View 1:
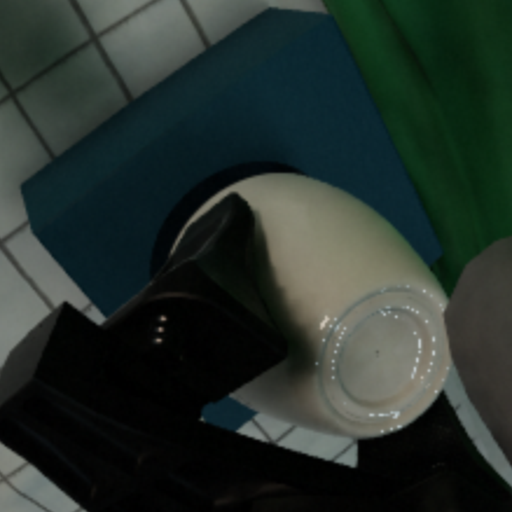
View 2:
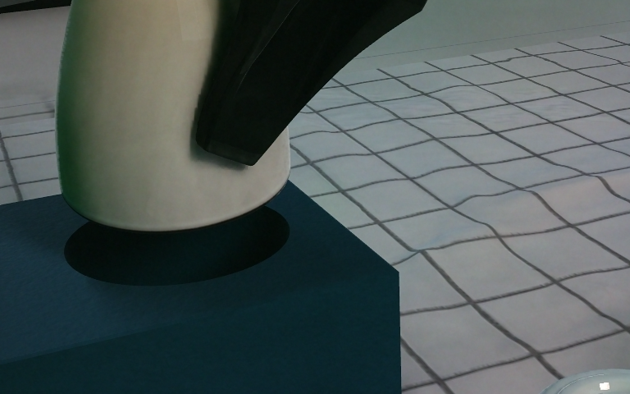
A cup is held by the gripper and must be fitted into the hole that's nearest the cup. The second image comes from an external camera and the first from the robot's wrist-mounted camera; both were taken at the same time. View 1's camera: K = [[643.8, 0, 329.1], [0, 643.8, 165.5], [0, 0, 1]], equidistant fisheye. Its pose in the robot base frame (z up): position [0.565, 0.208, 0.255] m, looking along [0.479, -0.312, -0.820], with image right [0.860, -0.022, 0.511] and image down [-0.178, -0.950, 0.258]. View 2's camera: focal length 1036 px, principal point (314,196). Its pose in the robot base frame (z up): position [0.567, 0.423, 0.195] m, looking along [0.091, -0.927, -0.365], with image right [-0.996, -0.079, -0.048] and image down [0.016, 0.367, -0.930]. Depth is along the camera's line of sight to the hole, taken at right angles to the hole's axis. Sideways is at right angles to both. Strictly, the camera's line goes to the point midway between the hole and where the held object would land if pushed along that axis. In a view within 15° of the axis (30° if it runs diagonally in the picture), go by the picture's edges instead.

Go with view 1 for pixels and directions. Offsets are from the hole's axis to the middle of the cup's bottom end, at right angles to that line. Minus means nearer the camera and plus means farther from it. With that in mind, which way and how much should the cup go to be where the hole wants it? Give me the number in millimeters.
+3.2 mm
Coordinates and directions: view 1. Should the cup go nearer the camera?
No
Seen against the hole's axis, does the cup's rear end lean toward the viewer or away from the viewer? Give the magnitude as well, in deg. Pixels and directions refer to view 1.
11° toward
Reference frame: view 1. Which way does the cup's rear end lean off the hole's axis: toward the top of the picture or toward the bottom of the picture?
Up
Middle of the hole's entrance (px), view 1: (249,260)
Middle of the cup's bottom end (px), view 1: (272,282)
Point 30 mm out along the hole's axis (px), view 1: (286,294)
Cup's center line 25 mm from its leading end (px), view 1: (301,302)
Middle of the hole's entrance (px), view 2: (178,236)
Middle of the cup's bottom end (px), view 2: (176,173)
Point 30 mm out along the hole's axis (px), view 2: (169,154)
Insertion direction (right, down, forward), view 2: [0.05, 0.93, 0.36]
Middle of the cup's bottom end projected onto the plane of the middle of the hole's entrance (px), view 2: (183,239)
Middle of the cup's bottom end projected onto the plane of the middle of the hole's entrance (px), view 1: (243,256)
